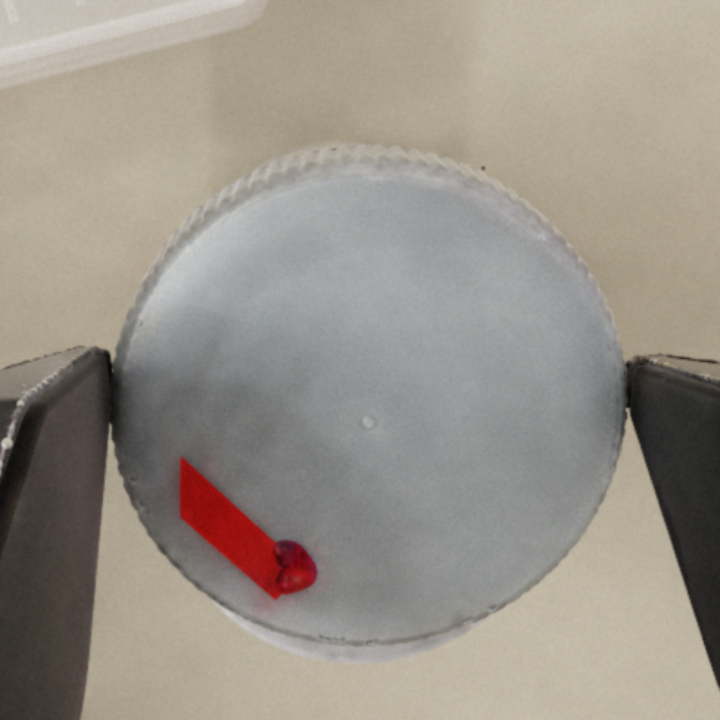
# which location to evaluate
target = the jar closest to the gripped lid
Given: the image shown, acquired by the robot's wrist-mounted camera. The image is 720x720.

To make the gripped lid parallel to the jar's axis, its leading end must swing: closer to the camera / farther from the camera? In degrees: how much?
farther, 1 degree
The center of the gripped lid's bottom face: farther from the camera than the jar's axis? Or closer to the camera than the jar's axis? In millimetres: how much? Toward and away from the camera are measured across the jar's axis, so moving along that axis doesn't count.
closer, 11 mm
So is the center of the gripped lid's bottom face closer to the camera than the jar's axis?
yes
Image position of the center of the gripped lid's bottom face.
(363, 388)
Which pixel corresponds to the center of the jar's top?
(364, 484)
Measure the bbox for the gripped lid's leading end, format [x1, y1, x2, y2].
[119, 145, 607, 608]
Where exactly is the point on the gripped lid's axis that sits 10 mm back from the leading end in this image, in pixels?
(369, 423)
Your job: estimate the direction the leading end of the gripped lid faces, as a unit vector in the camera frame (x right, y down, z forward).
[0.01, -0.22, 0.97]
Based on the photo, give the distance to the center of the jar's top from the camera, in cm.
12.0 cm
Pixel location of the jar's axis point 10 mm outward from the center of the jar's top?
(370, 526)
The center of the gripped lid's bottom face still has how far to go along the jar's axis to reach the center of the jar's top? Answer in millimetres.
1 mm
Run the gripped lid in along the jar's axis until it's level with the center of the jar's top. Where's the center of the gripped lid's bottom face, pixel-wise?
(362, 383)
